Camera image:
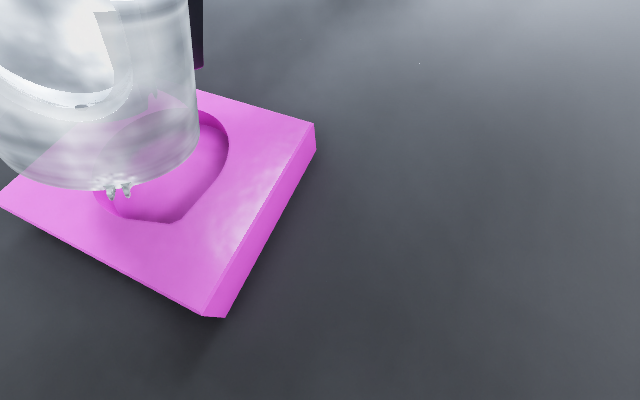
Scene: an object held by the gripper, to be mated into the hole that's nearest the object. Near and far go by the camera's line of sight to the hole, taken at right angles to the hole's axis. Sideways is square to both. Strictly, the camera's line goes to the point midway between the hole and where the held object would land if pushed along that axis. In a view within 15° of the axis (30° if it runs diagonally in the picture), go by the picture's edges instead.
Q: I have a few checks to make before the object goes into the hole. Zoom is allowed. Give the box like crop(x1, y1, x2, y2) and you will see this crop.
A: crop(0, 0, 370, 370)
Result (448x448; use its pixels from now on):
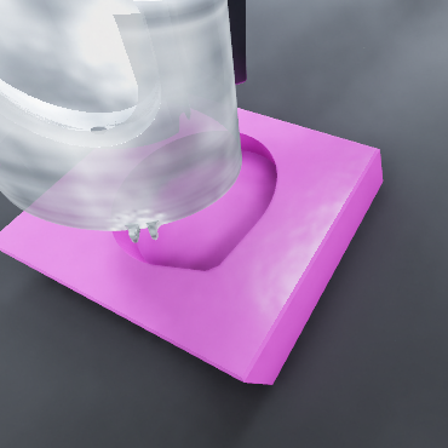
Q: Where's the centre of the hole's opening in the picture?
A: (196, 194)
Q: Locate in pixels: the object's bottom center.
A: (135, 158)
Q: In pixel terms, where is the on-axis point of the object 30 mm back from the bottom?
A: (90, 54)
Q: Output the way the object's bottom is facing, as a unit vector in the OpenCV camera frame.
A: [-0.30, 0.57, 0.76]
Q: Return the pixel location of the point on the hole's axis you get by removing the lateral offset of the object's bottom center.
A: (151, 151)
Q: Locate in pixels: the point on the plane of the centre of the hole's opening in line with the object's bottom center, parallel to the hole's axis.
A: (183, 200)
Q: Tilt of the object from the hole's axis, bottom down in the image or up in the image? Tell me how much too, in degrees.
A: down, 20 degrees
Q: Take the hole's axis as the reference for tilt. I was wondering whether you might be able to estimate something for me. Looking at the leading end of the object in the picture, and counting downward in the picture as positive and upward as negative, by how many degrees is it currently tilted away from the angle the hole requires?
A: +20°
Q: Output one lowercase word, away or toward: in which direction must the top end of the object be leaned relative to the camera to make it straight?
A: away
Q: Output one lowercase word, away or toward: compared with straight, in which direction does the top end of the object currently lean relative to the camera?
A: toward
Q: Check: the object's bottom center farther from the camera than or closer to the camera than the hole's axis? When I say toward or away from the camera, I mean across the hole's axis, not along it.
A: farther
